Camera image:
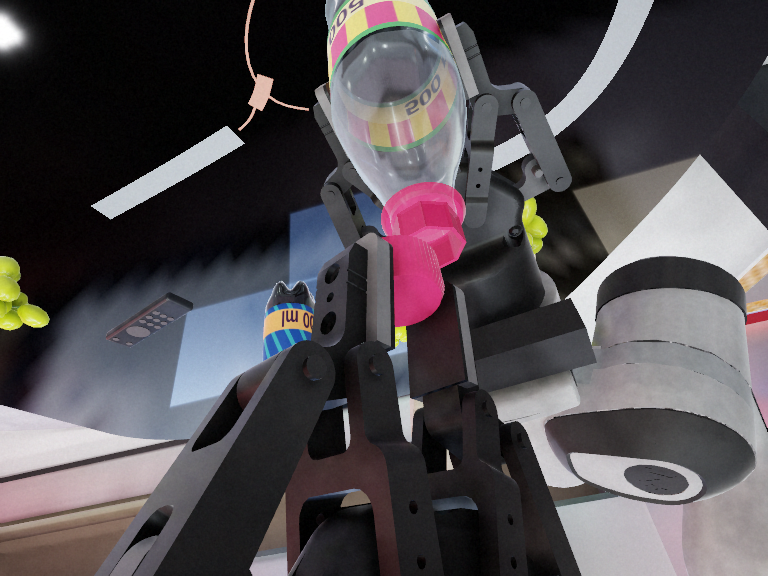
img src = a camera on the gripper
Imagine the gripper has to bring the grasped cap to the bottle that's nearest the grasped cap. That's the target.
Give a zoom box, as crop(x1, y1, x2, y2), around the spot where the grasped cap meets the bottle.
crop(290, 120, 560, 390)
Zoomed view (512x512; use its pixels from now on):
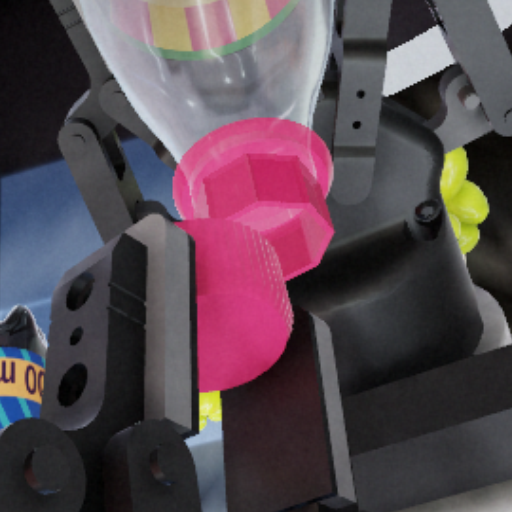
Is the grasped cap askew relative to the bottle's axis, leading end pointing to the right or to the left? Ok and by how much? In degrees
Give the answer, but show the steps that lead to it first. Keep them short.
Leading end at (197, 279)
10 mm back along its center line: (204, 320)
If it were straight, that would be at (204, 322)
The difference has a component of 0.6 px to the right
At about 5.67 px/mm, that's 0.6 / 5.67 = 0.1 mm
Its rear end leans asin(0.1 / 10) = 1° that way, so its leading end points to the left
Final answer: 1 degree left
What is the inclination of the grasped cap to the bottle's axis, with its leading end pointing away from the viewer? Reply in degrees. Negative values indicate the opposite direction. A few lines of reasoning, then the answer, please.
If it were straight, the grasped cap would be seen about 52° from end-on
It's seen about 47° from end-on
Its rear end leans 52 - 47 = 5° toward the viewer, so its leading end points away from the viewer
Final answer: 5
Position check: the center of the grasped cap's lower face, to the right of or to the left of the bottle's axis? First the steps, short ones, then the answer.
Leading end at (197, 279), bottle at (267, 247)
Gap along the axis ≈ 4.2 mm
Pushed straight on, it lands at (194, 261)
Its miss has a component of 74.8 px to the left
Scale that way ≈ 5.38 px/mm
Offset = 74.8 / 5.38 = 13.9 mm
Final answer: left
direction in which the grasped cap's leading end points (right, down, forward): [-0.11, -0.76, 0.64]
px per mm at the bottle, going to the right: 5.4
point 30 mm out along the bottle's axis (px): (300, 384)
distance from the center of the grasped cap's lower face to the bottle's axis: 13.9 mm
